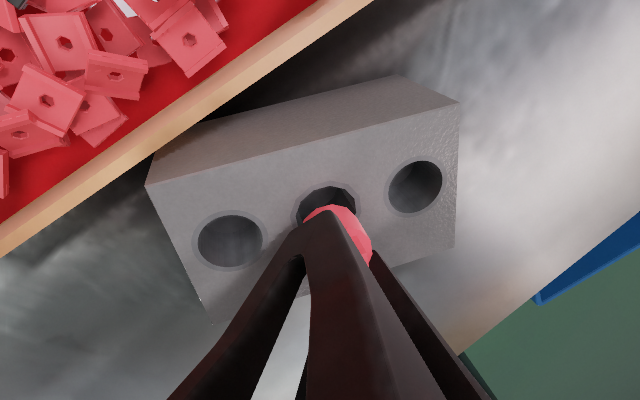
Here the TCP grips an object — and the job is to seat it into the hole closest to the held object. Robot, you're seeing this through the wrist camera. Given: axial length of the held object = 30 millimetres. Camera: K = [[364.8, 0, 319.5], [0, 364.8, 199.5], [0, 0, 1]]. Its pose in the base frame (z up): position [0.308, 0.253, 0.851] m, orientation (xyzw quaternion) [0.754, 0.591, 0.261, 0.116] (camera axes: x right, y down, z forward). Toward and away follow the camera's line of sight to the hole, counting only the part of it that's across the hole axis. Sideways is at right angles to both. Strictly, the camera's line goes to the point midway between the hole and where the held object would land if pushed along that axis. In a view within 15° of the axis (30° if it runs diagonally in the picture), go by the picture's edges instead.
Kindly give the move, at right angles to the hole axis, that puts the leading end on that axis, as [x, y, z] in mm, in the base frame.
[-4.2, 0.6, 0.0]

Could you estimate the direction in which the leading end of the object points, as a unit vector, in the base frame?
[0.08, 0.03, -1.00]

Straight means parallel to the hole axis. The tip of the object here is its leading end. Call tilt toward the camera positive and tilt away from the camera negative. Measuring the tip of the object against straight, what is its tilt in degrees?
-5°

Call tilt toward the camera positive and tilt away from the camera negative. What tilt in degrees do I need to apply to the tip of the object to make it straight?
+5°

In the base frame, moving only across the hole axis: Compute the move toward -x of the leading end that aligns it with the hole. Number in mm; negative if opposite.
4.2

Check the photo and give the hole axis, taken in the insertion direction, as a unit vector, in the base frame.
[0.00, 0.00, -1.00]

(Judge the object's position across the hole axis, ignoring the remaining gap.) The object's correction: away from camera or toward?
Toward the camera.

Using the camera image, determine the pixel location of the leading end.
(328, 229)

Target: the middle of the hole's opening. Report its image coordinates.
(326, 214)

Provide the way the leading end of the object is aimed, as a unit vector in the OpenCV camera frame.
[-0.21, -0.43, 0.88]

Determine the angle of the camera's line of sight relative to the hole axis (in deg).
36

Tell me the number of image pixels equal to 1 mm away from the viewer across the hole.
2.8

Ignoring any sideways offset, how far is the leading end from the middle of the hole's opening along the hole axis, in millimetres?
2.0 mm

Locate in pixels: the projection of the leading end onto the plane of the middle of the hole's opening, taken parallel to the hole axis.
(326, 226)

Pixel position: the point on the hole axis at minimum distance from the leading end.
(328, 217)
